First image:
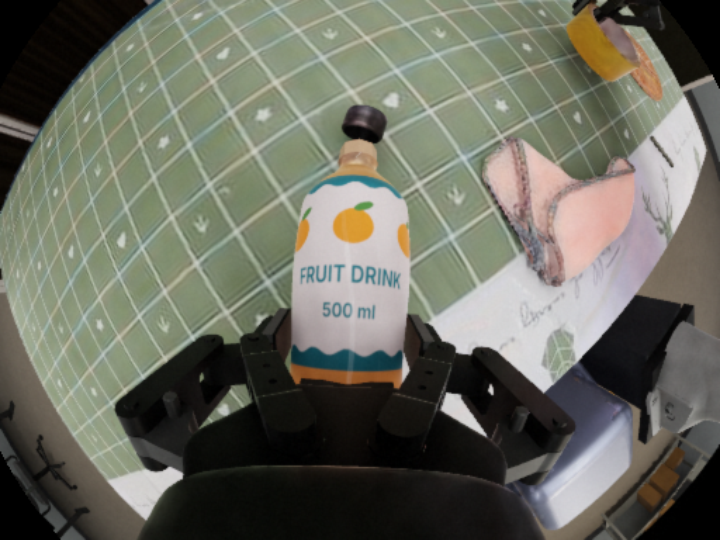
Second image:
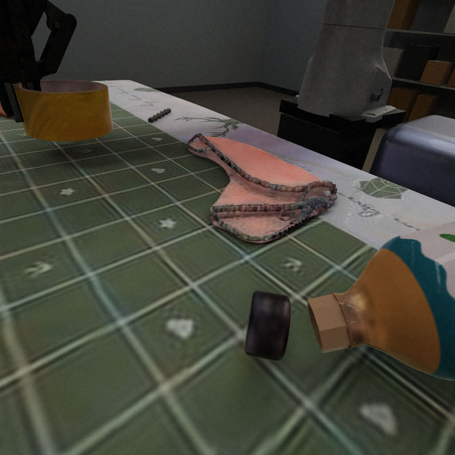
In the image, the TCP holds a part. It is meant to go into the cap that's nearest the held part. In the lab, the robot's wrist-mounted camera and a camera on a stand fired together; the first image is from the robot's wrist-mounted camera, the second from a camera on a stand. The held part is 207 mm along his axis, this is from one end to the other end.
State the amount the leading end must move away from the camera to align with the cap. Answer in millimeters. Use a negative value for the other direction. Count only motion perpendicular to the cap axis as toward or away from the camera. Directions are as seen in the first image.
2.7

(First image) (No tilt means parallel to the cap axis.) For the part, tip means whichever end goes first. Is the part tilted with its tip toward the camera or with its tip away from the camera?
It's tilted 20° with its tip away from the camera.

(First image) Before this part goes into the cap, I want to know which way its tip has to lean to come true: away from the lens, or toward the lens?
Toward the lens
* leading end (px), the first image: [358, 150]
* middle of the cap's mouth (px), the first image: [361, 134]
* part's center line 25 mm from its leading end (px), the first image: [356, 180]
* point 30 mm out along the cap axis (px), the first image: [348, 173]
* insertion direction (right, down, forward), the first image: [0.29, -0.96, -0.06]
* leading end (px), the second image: [314, 326]
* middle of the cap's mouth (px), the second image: [285, 327]
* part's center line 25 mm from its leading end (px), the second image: [368, 314]
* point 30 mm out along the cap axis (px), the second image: [350, 339]
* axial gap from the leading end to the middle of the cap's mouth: 13.2 mm
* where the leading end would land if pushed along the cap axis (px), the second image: [286, 320]
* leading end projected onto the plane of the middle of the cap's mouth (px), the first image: [364, 134]
